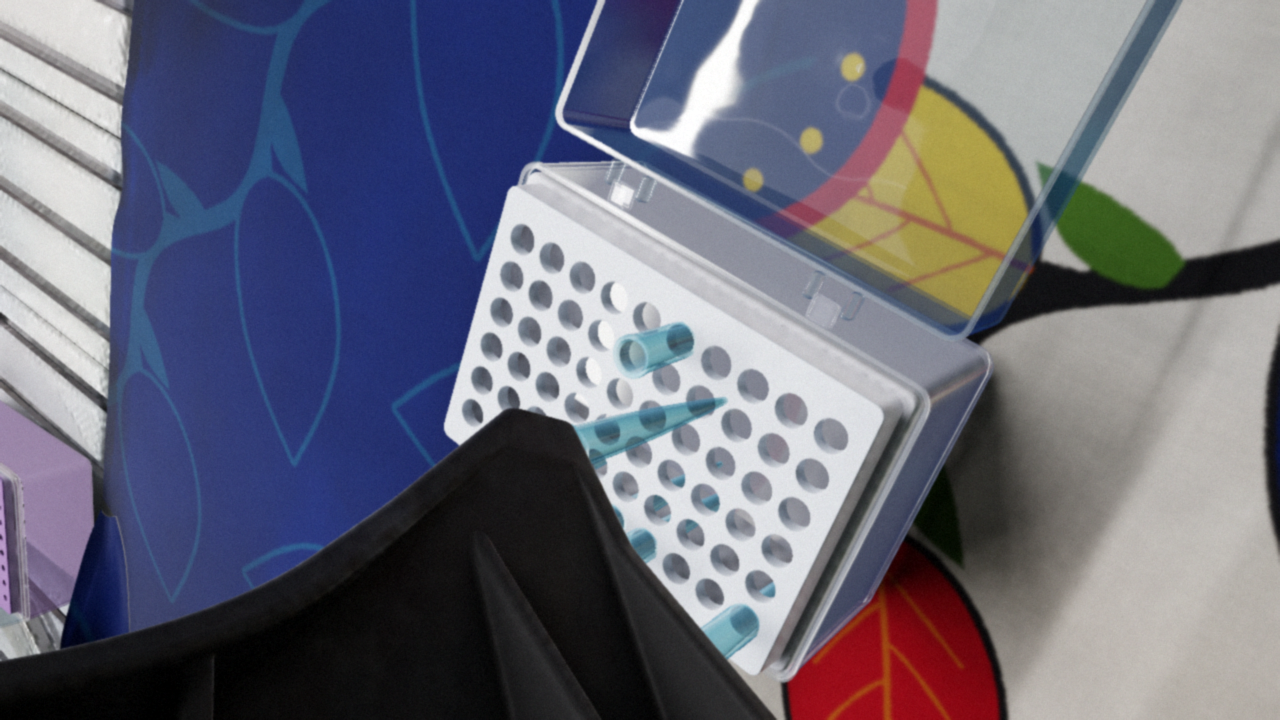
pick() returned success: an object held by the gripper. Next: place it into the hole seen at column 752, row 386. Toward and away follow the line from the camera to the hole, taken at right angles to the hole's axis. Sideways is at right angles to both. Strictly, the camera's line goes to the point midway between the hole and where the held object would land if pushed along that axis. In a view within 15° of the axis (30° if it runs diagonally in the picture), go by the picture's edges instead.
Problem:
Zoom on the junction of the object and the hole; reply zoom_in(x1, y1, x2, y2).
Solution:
zoom_in(600, 290, 840, 530)
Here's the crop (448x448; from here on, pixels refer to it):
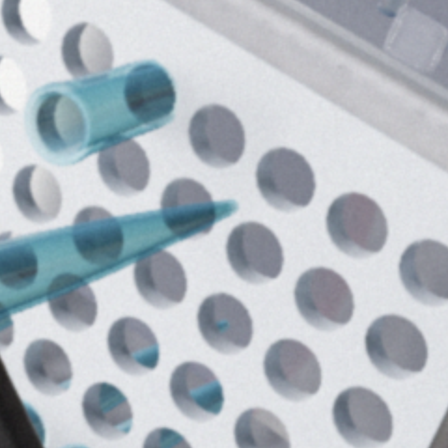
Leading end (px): [232, 206]
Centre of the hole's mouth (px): [285, 180]
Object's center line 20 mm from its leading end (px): [135, 236]
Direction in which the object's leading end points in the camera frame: [0.56, -0.12, 0.82]
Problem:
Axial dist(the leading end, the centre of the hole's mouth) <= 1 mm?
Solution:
No
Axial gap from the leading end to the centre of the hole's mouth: 20 mm
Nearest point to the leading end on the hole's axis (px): [192, 219]
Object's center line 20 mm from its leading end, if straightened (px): [128, 249]
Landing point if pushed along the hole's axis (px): [324, 168]
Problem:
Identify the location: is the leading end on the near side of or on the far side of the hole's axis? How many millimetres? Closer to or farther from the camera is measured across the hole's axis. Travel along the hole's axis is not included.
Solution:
Near side, 6 mm
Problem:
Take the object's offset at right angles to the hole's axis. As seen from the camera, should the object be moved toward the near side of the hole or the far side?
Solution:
far
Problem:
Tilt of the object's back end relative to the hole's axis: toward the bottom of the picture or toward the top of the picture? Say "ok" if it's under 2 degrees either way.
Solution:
Up
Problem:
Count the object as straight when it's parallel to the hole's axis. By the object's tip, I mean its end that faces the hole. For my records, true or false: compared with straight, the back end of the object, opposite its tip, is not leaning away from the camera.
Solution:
True
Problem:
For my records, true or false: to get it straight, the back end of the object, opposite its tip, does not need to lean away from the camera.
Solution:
False
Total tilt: 5 degrees
